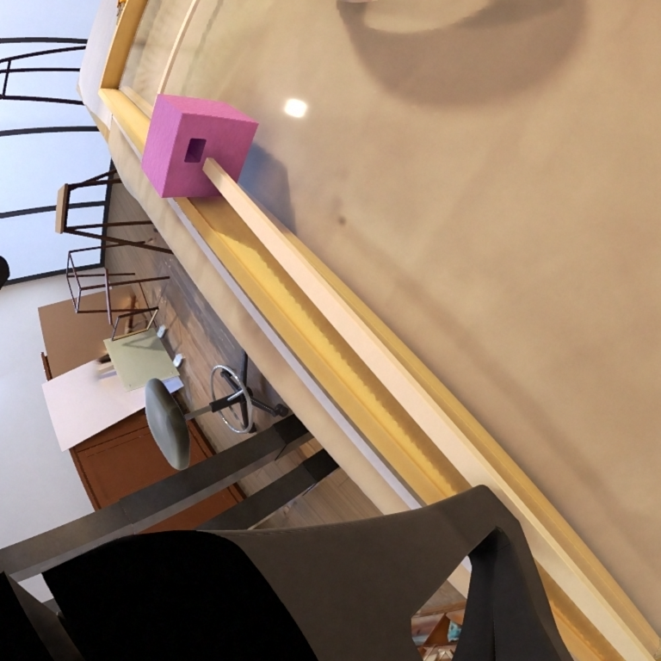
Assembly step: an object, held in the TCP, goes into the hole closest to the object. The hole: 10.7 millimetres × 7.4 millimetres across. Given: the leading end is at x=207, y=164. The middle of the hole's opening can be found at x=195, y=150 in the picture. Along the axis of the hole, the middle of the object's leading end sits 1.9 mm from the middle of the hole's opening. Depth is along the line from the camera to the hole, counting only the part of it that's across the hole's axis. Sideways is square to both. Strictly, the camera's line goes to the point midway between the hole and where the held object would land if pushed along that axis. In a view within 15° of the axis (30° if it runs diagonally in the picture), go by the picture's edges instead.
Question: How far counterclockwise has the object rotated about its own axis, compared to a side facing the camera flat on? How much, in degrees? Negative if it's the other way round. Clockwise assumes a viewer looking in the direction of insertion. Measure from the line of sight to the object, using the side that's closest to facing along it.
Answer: 33

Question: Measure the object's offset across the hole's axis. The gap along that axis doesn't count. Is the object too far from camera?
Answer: Yes

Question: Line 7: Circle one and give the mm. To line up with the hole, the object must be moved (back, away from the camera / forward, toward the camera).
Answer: Forward, toward the camera, 8 mm

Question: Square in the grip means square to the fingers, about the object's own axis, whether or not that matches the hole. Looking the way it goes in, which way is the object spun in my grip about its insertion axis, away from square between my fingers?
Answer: Counterclockwise

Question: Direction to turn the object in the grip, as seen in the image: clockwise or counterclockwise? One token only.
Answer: clockwise

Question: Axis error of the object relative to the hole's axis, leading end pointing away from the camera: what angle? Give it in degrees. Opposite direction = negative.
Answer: 3

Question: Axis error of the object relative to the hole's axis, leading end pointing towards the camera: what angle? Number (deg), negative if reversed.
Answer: -3

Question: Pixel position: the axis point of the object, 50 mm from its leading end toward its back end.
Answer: x=266, y=225

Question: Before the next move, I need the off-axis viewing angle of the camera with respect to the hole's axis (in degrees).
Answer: 32 deg

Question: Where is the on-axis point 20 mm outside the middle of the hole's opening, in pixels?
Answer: x=215, y=170

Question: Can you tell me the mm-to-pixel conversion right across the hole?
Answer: 2.5

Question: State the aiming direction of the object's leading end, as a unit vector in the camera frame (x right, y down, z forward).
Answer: [-0.60, -0.70, 0.39]

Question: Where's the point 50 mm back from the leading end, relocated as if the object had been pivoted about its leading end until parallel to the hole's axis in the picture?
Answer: x=271, y=227

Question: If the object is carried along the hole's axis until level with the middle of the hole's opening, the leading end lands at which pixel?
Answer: x=205, y=162

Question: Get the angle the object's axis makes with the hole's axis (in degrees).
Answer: 3 deg
